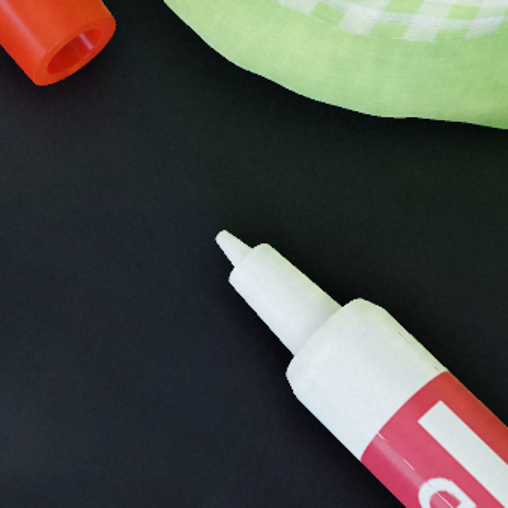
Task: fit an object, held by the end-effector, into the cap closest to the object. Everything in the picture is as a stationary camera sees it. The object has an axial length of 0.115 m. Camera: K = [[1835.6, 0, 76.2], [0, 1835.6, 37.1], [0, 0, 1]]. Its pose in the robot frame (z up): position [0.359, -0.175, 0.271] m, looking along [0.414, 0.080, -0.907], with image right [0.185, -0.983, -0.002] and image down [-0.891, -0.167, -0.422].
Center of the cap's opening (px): [75, 52]
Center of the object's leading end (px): [219, 234]

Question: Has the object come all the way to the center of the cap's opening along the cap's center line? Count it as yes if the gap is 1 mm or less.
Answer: No

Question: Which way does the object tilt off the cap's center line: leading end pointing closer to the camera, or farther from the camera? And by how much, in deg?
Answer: Farther, 4 degrees

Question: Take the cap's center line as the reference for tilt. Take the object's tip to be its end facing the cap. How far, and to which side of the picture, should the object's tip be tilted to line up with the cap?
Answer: 7° to the right
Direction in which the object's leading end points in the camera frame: [-0.66, -0.63, 0.41]

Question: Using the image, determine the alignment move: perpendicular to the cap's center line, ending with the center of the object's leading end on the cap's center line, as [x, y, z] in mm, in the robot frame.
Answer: [-0.3, 0.3, 0.6]

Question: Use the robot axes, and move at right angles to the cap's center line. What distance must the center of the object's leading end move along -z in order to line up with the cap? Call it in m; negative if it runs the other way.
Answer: -0.0006
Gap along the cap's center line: 0.0369 m
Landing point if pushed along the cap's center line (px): [77, 52]

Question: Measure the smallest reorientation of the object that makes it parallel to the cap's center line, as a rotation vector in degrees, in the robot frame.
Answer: [4, -4, -6]
